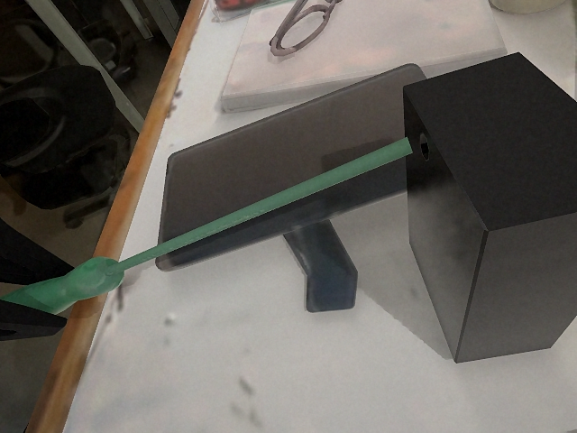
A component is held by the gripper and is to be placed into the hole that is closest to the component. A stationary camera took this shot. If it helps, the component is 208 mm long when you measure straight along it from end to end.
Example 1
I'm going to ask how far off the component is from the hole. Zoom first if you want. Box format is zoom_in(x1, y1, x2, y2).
zoom_in(320, 70, 450, 200)
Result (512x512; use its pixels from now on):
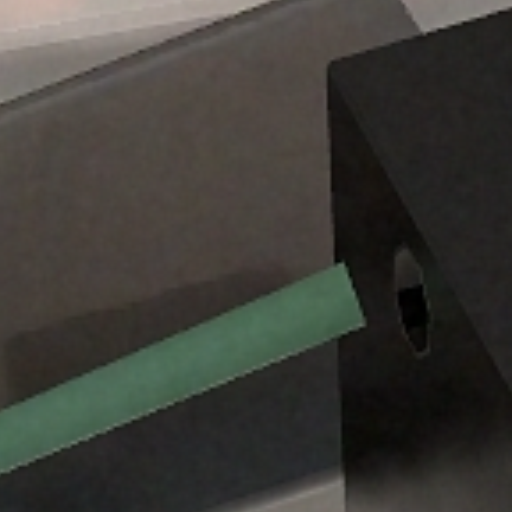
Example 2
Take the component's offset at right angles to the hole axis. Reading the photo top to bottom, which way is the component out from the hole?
Toward the top
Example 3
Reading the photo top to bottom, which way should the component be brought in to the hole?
Toward the bottom
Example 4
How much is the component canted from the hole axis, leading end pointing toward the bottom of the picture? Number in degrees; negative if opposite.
-8
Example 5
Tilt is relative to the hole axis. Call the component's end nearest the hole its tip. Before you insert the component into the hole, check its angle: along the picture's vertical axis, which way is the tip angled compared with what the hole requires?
Up
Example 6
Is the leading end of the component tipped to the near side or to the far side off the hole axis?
near side
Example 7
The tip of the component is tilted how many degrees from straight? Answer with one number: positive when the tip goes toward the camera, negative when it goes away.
+9°
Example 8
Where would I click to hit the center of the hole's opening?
[411, 303]
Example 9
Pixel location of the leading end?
[356, 293]
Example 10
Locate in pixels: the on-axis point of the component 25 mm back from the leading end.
[44, 423]
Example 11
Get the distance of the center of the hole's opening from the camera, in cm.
10.9 cm
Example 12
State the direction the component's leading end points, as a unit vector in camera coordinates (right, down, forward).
[0.88, -0.35, -0.33]
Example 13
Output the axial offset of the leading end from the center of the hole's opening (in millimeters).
3.6 mm
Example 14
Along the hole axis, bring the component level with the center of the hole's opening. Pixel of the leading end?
[406, 280]
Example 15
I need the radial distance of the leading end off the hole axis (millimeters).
1.7 mm
